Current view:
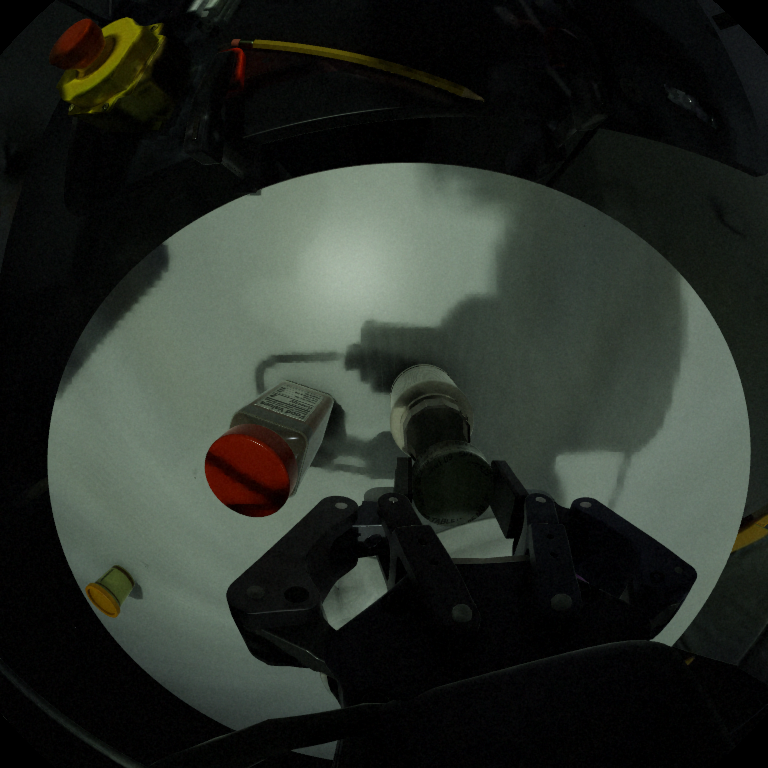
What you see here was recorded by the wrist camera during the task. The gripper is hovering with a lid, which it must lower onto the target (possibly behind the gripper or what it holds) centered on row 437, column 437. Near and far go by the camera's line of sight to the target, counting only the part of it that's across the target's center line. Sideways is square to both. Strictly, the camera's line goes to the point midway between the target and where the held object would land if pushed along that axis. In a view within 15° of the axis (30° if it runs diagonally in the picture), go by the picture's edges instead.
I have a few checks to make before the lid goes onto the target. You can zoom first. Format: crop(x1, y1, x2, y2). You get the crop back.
crop(360, 370, 590, 600)
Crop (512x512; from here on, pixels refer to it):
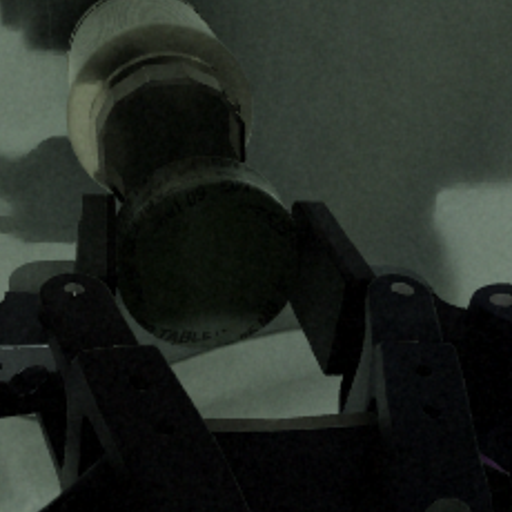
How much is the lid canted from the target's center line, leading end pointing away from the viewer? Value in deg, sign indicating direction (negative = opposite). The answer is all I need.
3
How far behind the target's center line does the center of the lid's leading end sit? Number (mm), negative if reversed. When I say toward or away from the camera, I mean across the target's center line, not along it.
19.8
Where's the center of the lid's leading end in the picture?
x=201, y=240
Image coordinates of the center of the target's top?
x=172, y=150
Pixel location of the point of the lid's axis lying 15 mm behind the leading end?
x=211, y=270
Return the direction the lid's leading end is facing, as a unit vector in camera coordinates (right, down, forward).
[0.03, -0.15, 0.99]
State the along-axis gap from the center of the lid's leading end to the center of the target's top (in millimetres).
7.1 mm
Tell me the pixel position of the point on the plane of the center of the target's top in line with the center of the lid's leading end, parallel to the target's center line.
x=196, y=226
